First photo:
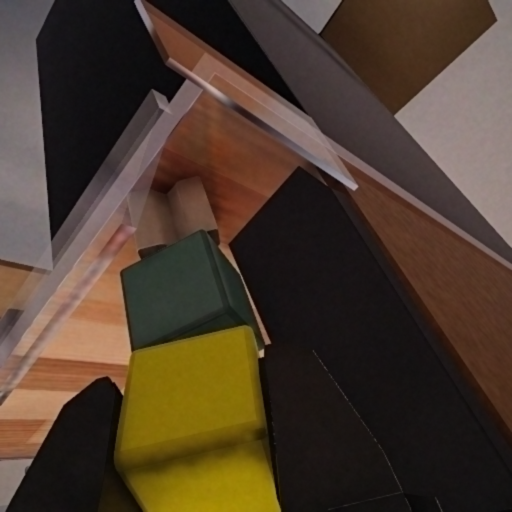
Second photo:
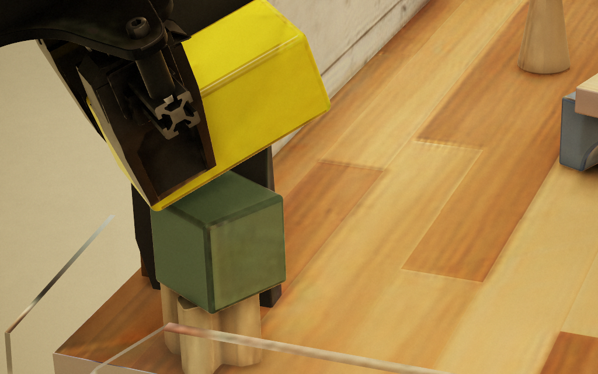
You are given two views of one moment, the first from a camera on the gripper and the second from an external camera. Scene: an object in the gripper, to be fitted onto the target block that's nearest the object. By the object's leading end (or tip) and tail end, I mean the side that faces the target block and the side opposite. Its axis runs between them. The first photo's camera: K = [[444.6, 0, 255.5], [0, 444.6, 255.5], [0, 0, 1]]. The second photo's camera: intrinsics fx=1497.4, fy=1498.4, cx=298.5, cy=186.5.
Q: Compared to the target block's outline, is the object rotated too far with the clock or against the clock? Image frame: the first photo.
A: with
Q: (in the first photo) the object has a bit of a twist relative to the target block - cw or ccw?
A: cw
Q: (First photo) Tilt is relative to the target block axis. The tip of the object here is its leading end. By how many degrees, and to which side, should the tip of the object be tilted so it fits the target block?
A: 9.0° to the left
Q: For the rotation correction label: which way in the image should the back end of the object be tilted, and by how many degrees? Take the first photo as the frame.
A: Right, 9.0°
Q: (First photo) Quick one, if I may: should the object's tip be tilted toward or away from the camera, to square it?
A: Toward
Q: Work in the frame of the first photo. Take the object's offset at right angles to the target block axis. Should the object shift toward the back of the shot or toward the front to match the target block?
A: Toward the front
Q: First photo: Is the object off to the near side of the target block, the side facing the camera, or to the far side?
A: far
